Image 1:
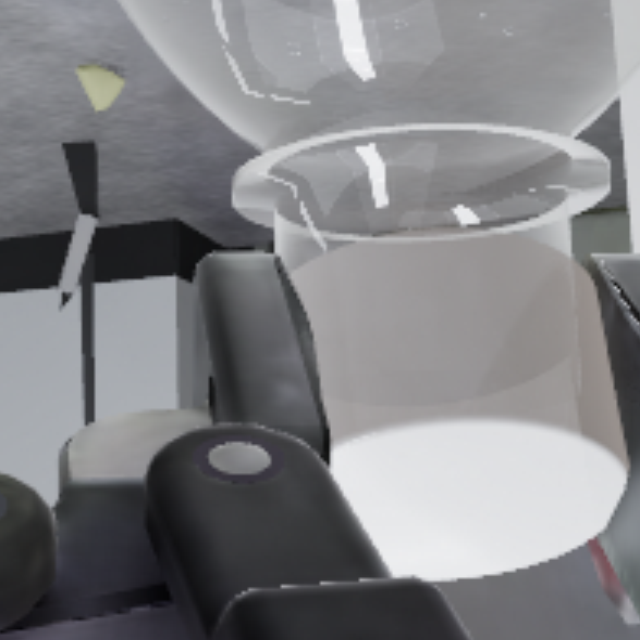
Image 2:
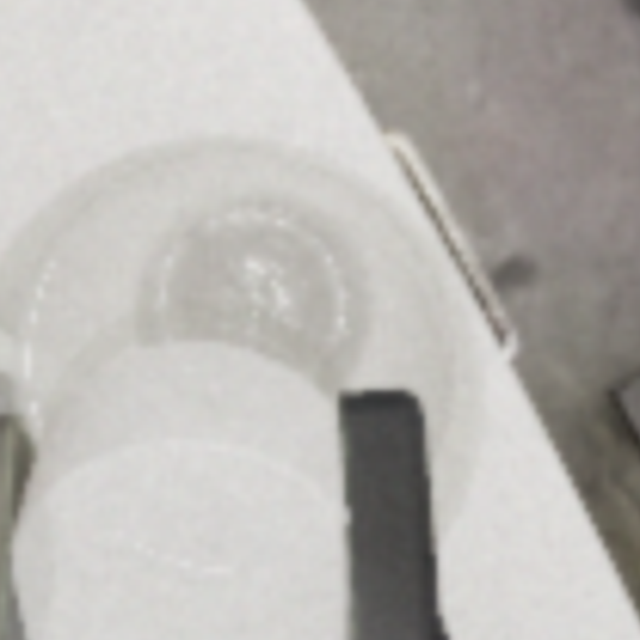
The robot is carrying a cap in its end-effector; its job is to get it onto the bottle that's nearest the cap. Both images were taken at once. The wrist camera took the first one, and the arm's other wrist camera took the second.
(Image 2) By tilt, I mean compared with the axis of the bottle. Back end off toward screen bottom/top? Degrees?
Toward screen bottom, 20°
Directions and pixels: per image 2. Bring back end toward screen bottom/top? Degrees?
Toward screen top, 20°
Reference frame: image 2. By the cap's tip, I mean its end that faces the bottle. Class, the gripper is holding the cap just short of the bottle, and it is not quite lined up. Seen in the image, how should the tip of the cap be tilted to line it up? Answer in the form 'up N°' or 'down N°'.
down 20°
